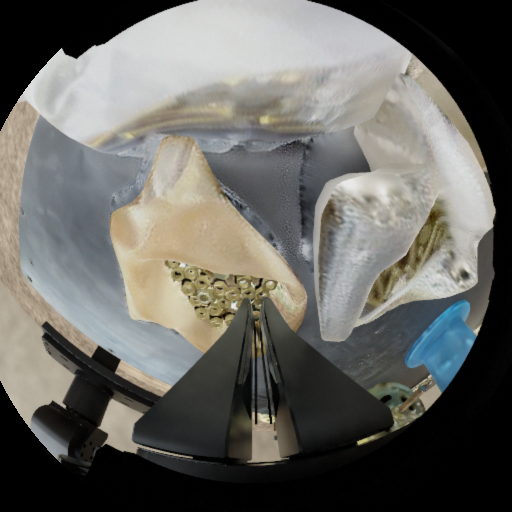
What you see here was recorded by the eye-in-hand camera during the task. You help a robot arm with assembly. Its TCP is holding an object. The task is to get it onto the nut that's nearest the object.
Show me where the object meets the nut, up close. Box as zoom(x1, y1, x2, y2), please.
zoom(180, 220, 320, 360)
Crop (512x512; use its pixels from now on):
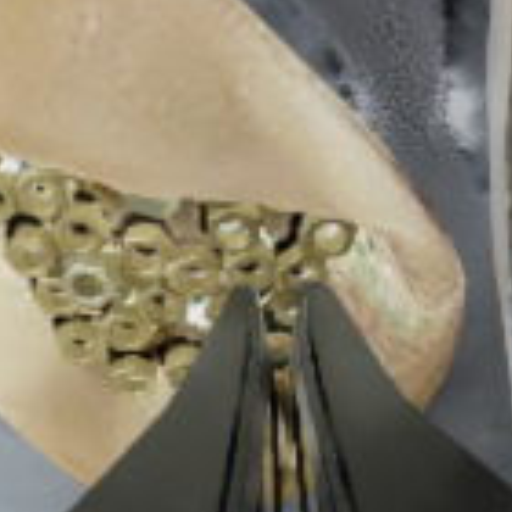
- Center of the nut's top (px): [161, 308]
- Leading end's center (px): [276, 333]
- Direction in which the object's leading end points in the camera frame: [-0.03, -0.28, 0.96]
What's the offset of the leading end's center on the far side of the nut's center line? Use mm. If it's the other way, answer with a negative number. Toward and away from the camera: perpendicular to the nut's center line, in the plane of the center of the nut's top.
-6.2
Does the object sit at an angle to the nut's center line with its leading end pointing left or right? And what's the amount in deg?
Right, 1°
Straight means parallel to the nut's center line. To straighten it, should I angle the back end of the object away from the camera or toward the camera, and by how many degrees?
Away from the camera, 10 degrees
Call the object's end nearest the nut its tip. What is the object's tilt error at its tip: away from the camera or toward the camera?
The tip is off by 10° away from the camera.
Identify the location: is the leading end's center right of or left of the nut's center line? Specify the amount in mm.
Right, 18.0 mm
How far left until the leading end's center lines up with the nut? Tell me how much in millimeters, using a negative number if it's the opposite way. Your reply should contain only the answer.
18.0
